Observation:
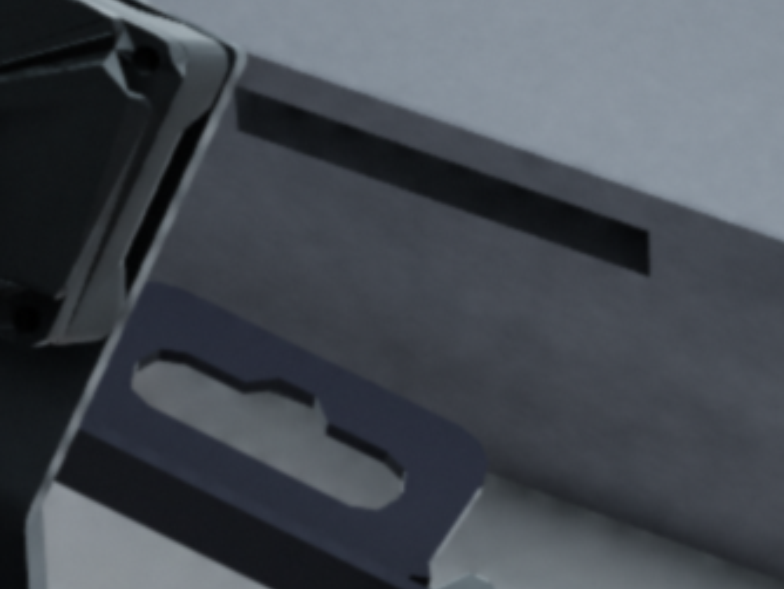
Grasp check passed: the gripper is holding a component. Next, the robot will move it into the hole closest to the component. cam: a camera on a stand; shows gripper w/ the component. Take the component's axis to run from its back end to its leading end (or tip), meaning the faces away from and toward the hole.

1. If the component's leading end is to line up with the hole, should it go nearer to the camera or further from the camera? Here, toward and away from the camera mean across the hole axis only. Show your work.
Leading end at (318, 362), hole at (440, 180)
Gap along the axis ≈ 28.1 mm
Pushed straight in, it lands at (446, 163)
Its miss has a component of 17.3 px nearer to the camera
Scale that way ≈ 5.69 px/mm
Offset = 17.3 / 5.69 = 3.0 mm
Final answer: further
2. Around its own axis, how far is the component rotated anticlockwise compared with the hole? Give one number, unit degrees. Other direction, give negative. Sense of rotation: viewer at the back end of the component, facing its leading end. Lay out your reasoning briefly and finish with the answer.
Across its leading end, its midline runs from (149, 279) to (489, 446)
Matched to the hole, that would run from (147, 300) to (492, 425)
So it's rolled about 10° clockwise
Final answer: -10
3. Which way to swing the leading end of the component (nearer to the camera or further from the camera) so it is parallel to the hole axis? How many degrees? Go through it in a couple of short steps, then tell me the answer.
If it were straight, the component would be seen about 57° from end-on
It's seen about 51° from end-on
Its back end leans 57 - 51 = 6° nearer to the camera, so its leading end points further from the camera
Final answer: nearer, 6 degrees
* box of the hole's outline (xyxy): [233, 84, 649, 276]
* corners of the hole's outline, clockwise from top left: (233, 84), (648, 231), (649, 276), (238, 130)
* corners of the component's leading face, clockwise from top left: (150, 273), (490, 440), (487, 452), (148, 285)
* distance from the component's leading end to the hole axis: 3.1 mm
